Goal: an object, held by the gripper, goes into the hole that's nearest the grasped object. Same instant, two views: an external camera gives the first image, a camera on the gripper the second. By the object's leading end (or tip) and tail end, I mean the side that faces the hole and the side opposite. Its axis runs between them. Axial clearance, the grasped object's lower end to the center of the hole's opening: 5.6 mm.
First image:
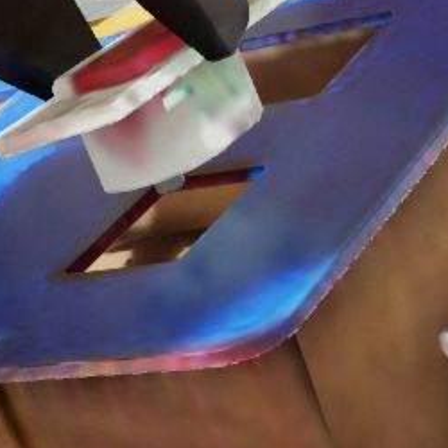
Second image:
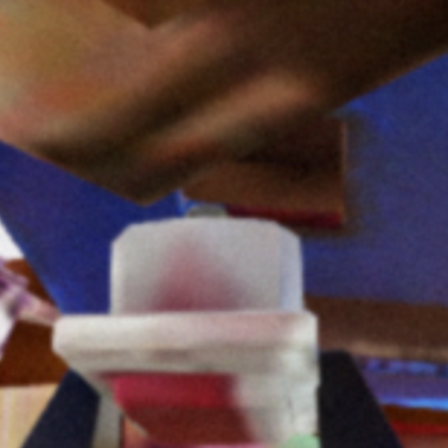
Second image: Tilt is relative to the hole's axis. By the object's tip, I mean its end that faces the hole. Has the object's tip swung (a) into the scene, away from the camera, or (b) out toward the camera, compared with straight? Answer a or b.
b

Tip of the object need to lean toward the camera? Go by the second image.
No

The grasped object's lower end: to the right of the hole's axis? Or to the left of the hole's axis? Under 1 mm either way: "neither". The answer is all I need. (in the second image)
Left

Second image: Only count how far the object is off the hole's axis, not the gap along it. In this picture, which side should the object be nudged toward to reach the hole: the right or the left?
It should be nudged toward the right.

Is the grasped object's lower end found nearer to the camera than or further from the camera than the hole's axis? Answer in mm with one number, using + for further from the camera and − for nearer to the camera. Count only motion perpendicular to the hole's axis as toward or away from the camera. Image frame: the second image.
4

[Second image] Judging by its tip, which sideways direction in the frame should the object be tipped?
Right

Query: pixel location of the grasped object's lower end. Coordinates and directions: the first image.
[194, 171]

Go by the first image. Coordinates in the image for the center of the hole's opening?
[168, 219]

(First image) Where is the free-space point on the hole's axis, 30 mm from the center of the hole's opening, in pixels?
[101, 35]

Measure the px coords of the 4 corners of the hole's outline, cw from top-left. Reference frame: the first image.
[61, 275], [159, 182], [270, 165], [177, 260]

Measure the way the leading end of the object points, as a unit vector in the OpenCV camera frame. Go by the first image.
[0.41, 0.89, 0.19]

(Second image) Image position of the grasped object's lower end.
[211, 227]

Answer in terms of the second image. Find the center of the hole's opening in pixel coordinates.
[255, 172]

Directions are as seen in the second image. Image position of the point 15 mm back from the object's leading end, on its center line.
[212, 361]

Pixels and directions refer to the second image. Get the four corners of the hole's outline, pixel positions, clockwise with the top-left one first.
[149, 105], [345, 117], [343, 228], [184, 216]

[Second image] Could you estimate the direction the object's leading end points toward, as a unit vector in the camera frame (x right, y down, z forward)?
[-0.01, -0.88, 0.47]

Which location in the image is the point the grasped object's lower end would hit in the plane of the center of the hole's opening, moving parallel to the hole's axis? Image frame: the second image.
[216, 182]

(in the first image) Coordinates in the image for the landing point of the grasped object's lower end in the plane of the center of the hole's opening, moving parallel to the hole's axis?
[206, 204]

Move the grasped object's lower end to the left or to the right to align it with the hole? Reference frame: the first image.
Left

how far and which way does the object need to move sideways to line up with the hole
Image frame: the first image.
6 mm left
